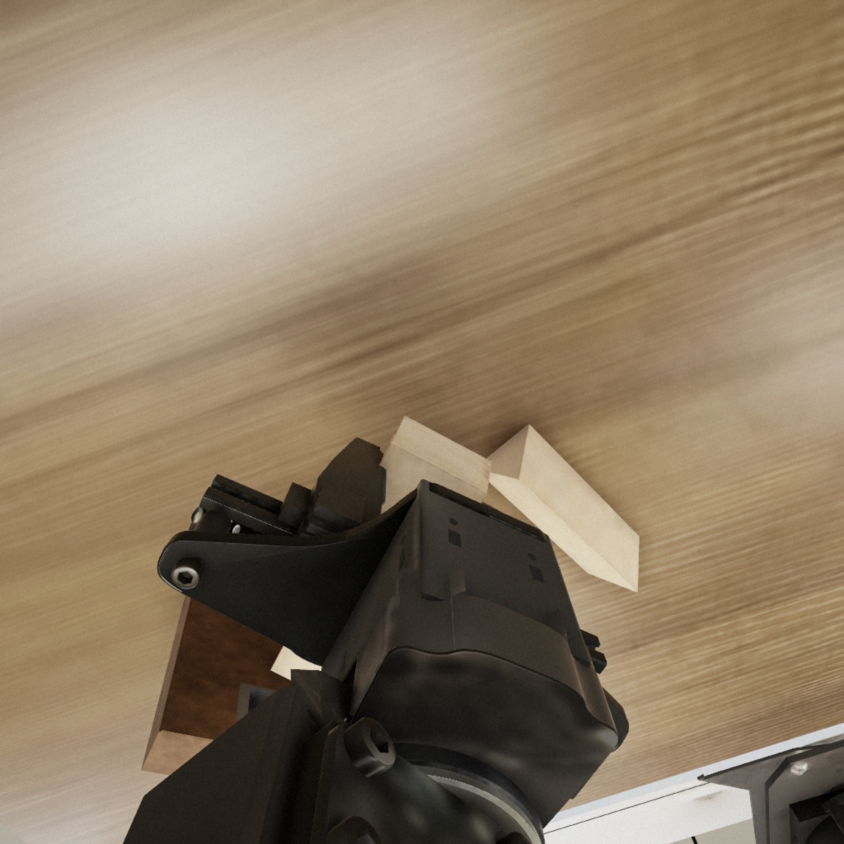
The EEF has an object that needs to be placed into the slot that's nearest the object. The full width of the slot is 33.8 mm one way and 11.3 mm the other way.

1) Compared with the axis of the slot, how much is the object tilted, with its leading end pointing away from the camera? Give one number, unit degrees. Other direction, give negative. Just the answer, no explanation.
-3

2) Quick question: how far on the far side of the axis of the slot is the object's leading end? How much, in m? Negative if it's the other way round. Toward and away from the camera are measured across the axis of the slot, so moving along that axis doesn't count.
-0.0029

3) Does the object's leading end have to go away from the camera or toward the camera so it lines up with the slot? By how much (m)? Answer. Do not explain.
Away, 0.0029 m

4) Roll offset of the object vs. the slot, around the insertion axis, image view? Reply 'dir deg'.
cw 18

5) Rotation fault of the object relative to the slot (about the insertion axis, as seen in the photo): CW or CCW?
CW
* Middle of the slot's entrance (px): [298, 712]
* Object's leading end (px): [312, 687]
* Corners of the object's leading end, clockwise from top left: [273, 663], [353, 703], [350, 712], [269, 671]
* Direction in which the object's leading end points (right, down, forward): [-0.45, 0.83, 0.33]
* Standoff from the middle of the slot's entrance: 0.0151 m
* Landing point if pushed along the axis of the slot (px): [294, 718]
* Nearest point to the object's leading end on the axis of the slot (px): [316, 682]
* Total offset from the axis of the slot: 0.0029 m
